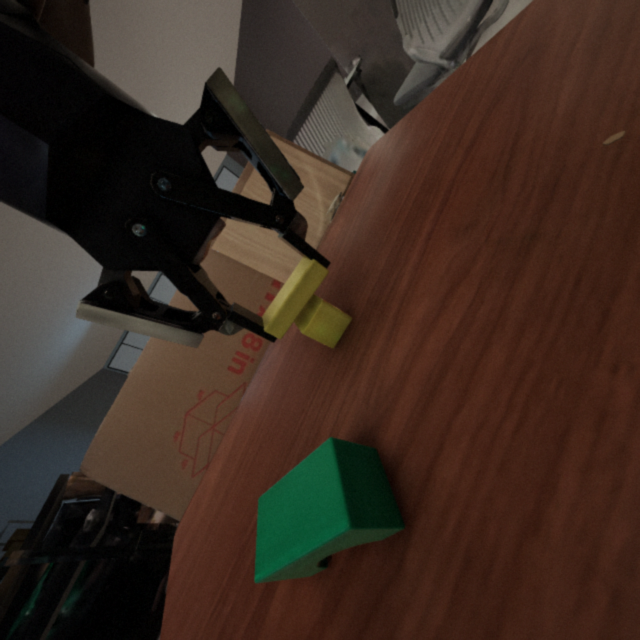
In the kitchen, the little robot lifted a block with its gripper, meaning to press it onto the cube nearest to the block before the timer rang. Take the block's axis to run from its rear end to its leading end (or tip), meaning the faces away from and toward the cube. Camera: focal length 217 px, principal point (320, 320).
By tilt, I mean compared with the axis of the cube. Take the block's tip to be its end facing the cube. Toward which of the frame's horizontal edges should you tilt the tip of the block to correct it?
Toward the top edge
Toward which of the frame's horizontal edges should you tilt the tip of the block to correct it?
Toward the top edge
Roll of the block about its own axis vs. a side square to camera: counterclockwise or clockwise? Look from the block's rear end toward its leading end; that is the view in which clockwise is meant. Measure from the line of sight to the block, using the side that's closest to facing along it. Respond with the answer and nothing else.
clockwise
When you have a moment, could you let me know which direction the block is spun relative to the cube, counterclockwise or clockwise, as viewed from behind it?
Clockwise
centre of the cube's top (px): (306, 311)
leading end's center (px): (300, 301)
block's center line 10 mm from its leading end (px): (290, 294)
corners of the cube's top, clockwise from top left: (310, 291), (323, 299), (302, 334), (292, 322)
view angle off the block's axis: 70.8°
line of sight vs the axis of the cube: 67.2°
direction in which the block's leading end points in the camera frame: [0.75, 0.49, 0.44]
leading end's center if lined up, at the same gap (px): (298, 307)
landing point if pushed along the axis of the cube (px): (308, 305)
